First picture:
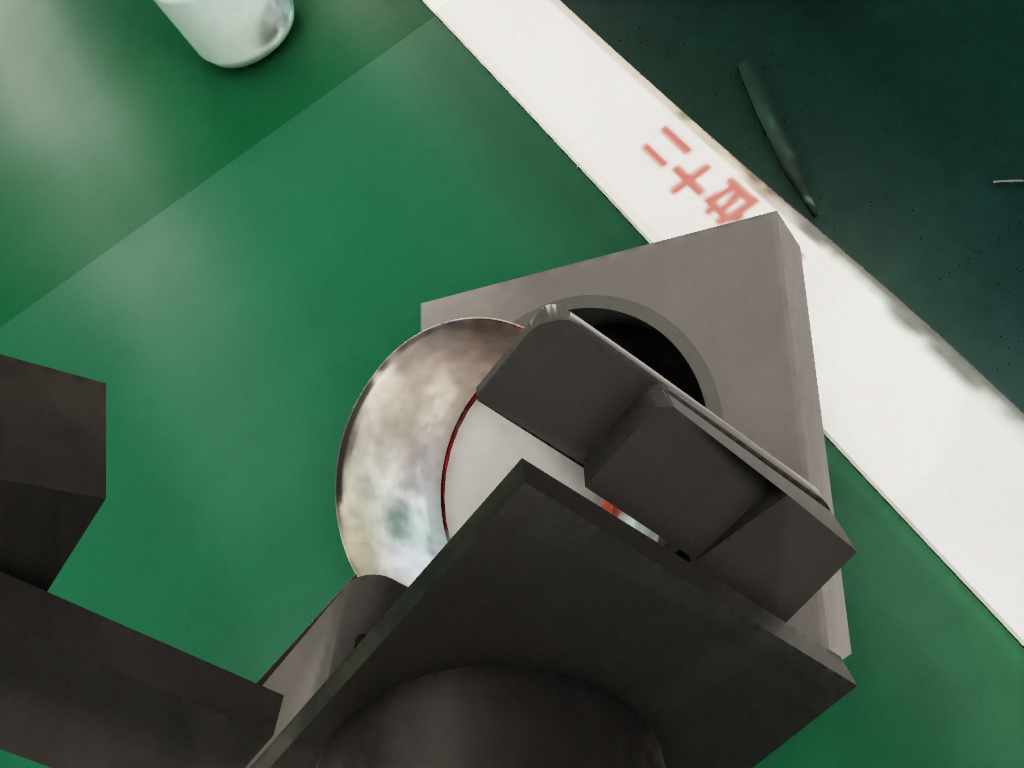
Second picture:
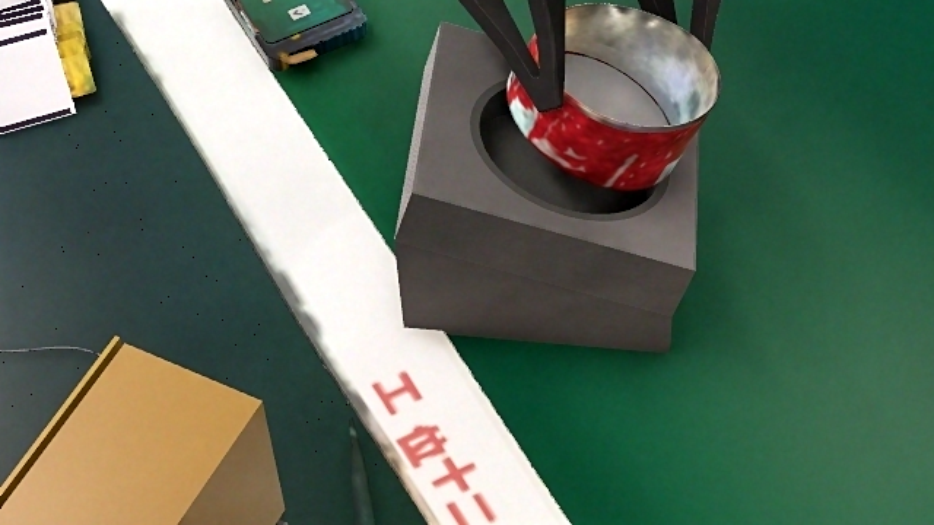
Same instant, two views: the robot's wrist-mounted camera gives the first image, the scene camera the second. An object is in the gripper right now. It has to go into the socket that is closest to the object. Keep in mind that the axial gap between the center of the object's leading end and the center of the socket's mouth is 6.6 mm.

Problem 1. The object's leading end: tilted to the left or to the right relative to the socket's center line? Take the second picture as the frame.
Left
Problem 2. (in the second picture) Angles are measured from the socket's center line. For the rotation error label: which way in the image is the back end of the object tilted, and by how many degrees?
Right, 7°
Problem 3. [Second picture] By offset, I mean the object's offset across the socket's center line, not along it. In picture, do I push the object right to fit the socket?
No
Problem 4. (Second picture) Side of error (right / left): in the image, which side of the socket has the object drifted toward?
Right
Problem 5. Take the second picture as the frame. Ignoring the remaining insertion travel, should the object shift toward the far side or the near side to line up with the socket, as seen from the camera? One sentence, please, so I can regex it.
It should shift toward the near side.
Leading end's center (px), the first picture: (543, 483)
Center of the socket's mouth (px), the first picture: (572, 439)
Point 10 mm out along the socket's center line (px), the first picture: (556, 435)
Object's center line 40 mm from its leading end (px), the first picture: (450, 469)
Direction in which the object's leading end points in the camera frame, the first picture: [0.64, 0.19, 0.75]
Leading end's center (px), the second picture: (591, 120)
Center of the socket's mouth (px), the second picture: (570, 146)
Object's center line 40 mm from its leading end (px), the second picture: (630, 59)
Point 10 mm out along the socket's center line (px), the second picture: (577, 130)
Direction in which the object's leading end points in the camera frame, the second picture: [-0.39, 0.62, 0.68]
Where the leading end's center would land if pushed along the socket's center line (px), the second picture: (587, 130)
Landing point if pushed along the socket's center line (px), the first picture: (554, 485)
